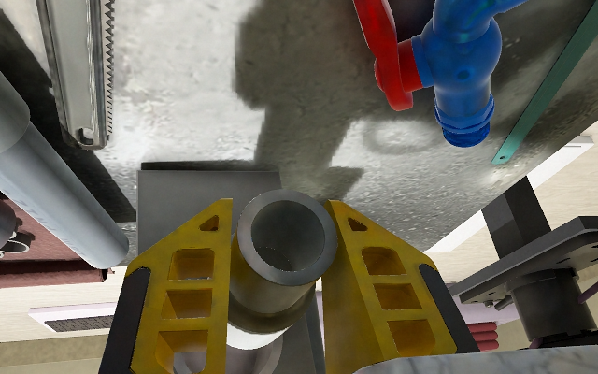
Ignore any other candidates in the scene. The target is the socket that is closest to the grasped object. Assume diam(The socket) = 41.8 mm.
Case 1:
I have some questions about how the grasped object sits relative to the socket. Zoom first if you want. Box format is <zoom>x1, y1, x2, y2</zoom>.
<zoom>100, 124, 350, 374</zoom>
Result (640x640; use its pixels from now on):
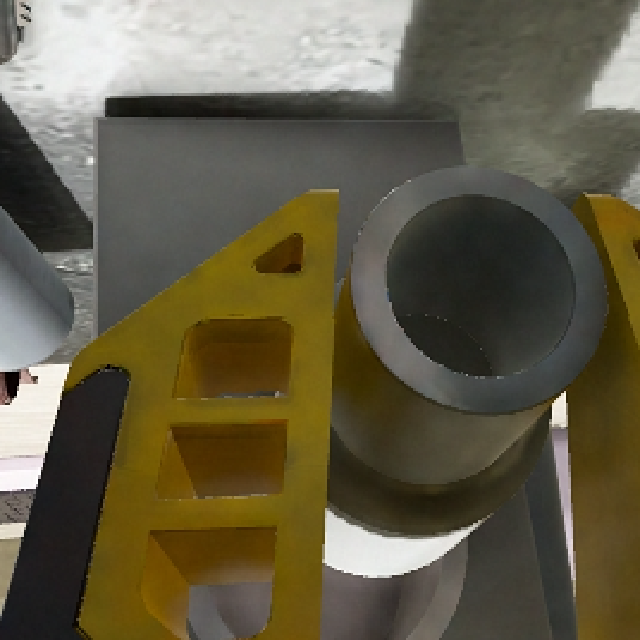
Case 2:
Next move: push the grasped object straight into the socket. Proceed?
Not yet. Tilt the grasped object's rear end 3° to the right, pivoting on its leading end. Move the grasped object 7.8 mm to the left and 15.0 mm toward the bottom of the picture. Then guide it straight in.
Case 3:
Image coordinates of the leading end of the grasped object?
x=379, y=456
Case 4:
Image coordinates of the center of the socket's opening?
x=328, y=542
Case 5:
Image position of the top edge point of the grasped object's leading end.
x=387, y=348
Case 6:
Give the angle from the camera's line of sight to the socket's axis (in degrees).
14°
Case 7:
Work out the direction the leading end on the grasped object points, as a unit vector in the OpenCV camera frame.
[-0.24, 0.48, 0.84]
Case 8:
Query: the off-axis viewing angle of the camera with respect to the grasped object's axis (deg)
15°
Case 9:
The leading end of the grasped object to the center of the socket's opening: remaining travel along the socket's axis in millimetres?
Can't tell exactly when looking along the axis: probably 0 to 16 mm. A side view would help.
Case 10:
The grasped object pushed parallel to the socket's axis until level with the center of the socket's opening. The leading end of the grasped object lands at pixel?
x=377, y=459
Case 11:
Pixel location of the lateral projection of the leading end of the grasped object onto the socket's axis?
x=329, y=540
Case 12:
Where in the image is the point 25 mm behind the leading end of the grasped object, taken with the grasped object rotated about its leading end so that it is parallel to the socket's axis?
x=409, y=416
